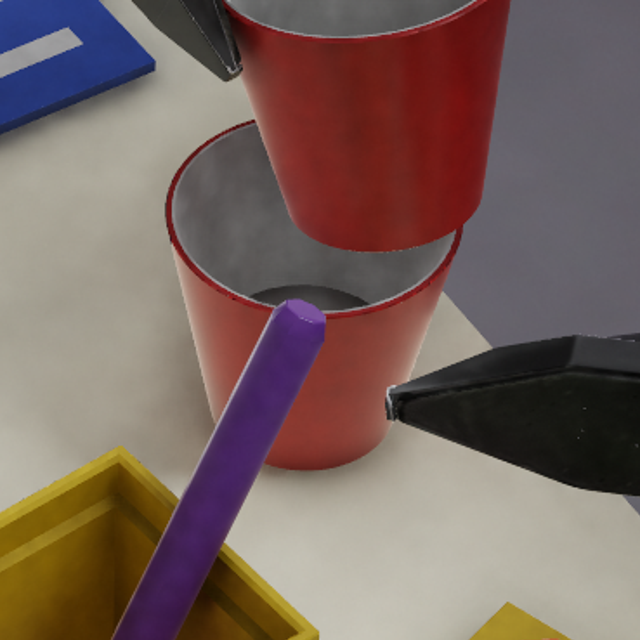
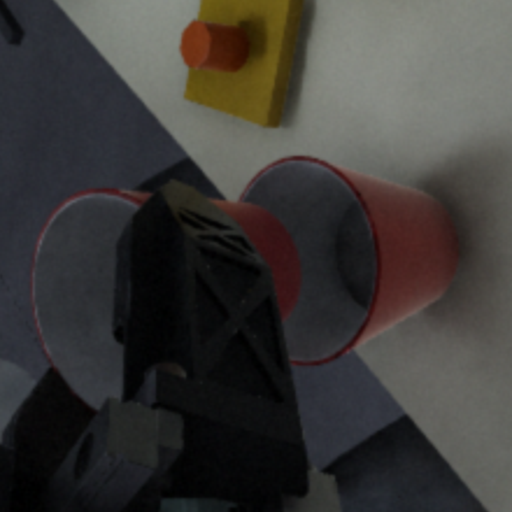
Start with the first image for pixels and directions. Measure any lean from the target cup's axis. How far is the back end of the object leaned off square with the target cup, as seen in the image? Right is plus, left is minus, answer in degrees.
-8.2°
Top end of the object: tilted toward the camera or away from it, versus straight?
Away
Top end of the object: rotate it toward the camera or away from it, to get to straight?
Toward
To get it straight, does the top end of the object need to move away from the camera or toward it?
Toward
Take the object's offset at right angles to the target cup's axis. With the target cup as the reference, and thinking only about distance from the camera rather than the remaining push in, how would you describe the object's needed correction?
Further from the camera
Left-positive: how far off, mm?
-12.5 mm
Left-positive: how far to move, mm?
12.5 mm
